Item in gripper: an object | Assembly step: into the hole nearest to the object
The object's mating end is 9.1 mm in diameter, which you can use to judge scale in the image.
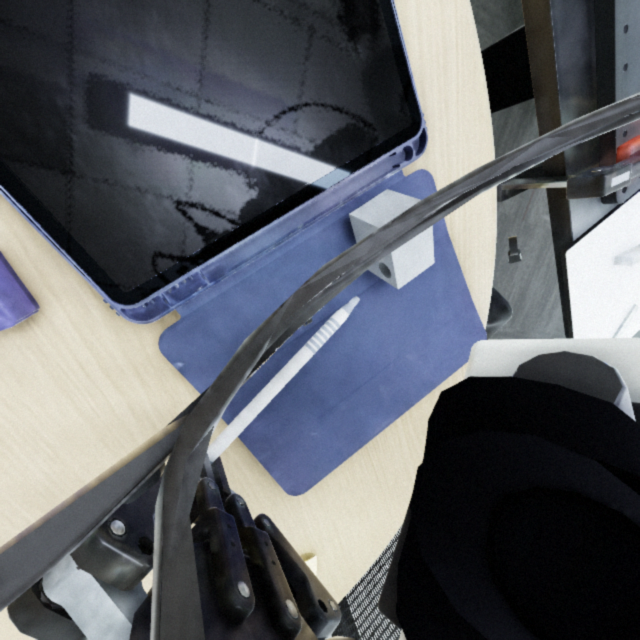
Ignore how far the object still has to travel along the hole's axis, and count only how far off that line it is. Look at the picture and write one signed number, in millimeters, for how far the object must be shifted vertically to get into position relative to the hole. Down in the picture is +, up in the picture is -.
-4.6 mm

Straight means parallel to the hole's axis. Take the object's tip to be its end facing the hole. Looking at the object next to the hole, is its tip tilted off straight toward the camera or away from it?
Its tip is tilted off away from the camera.

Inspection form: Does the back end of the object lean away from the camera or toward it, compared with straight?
The back end leans 2° toward the camera.

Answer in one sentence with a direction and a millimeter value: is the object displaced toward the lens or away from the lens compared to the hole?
It is displaced 3.4 mm toward the lens.

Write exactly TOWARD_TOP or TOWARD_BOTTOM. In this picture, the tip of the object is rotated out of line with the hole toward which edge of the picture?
TOWARD_TOP
